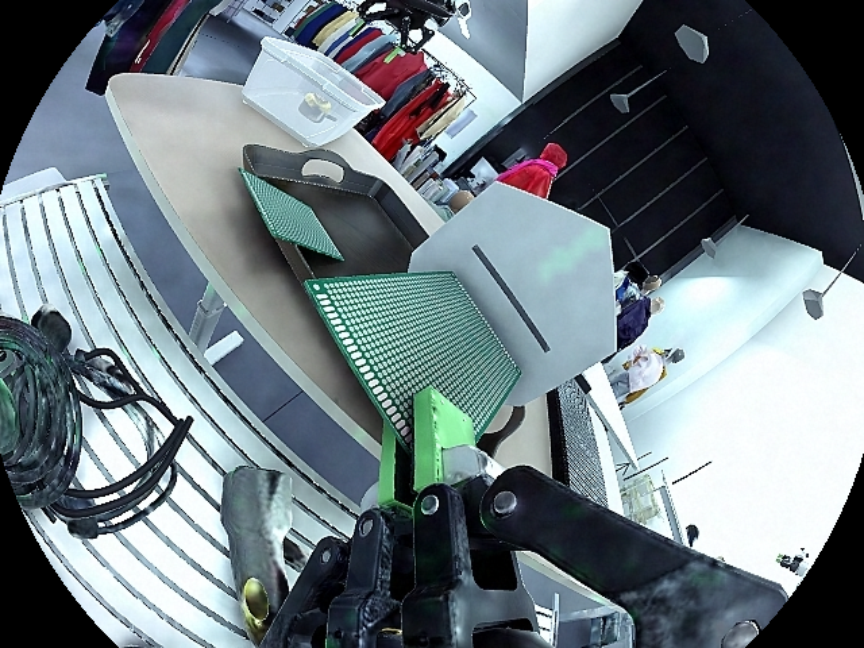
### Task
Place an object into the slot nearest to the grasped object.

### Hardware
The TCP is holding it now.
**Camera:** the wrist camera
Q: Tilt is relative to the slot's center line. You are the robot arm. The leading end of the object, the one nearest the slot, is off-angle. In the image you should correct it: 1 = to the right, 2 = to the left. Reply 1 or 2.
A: 2

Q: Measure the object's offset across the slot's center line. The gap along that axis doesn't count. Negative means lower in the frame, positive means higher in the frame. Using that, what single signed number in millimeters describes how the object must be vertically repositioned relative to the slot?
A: +15.3 mm

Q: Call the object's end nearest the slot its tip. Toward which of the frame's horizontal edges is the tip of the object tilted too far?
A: Toward the bottom edge

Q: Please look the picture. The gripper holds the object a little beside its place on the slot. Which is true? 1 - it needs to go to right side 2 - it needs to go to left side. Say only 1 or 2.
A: 1
